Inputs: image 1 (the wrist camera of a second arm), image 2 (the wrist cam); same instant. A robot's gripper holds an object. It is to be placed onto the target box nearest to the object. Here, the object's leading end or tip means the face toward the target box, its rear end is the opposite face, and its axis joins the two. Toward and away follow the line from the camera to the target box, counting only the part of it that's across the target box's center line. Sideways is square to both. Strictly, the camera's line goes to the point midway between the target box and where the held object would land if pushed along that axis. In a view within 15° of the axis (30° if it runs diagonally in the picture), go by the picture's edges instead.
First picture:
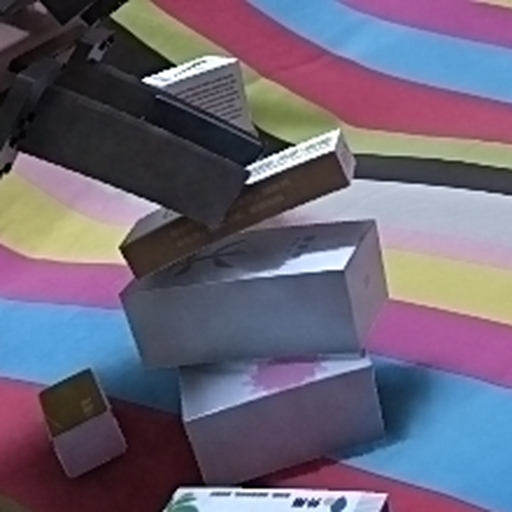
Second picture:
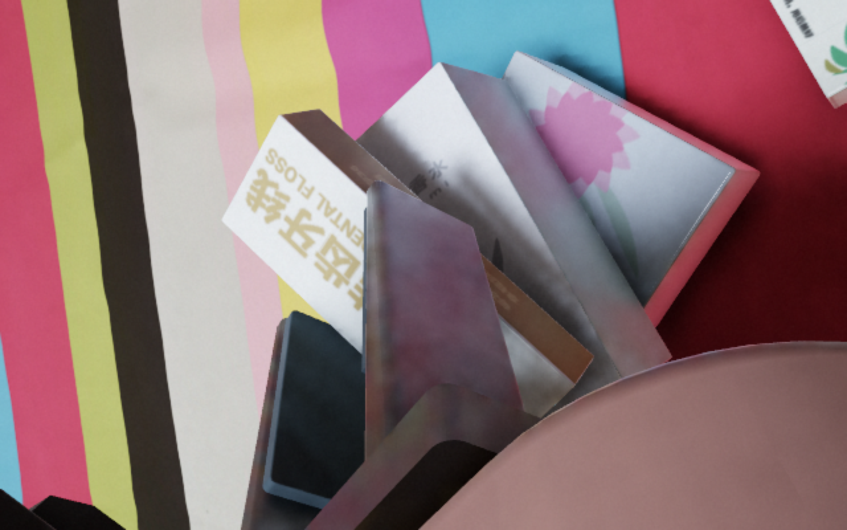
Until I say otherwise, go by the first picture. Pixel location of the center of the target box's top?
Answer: (245, 252)
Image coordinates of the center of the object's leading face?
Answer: (245, 218)
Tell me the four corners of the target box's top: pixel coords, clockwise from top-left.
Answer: (165, 241), (377, 218), (342, 268), (116, 295)
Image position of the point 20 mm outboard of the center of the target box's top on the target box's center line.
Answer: (233, 203)
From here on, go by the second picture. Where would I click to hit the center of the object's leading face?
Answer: (414, 275)
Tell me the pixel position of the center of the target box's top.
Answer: (459, 261)
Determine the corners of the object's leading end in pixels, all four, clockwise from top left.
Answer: (319, 106), (595, 355), (508, 440), (262, 207)
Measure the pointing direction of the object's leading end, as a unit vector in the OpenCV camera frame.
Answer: [0.44, -0.28, 0.85]
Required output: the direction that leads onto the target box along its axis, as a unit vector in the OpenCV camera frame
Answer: [0.56, -0.08, 0.82]
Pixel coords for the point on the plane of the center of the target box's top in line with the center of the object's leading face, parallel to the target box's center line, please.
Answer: (442, 270)
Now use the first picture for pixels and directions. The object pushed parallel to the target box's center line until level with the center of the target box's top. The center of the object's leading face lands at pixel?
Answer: (252, 246)
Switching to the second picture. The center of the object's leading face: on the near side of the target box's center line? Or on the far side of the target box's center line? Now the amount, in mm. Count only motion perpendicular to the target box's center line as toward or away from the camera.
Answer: 4.9 mm to the far side
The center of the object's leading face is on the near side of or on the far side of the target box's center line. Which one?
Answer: Far side
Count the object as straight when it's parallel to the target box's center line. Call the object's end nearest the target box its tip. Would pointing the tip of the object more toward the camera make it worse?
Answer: No
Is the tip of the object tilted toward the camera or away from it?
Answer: away
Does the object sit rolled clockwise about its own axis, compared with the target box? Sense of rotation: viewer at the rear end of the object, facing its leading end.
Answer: No
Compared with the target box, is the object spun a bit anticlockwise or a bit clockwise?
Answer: anticlockwise
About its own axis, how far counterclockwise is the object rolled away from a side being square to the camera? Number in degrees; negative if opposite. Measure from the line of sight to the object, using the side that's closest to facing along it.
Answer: 17
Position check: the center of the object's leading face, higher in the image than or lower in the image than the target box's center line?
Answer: Lower
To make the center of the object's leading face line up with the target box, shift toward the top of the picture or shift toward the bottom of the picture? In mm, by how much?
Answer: 1.5 mm up
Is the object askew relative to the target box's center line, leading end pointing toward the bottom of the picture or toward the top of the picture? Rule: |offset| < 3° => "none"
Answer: Up
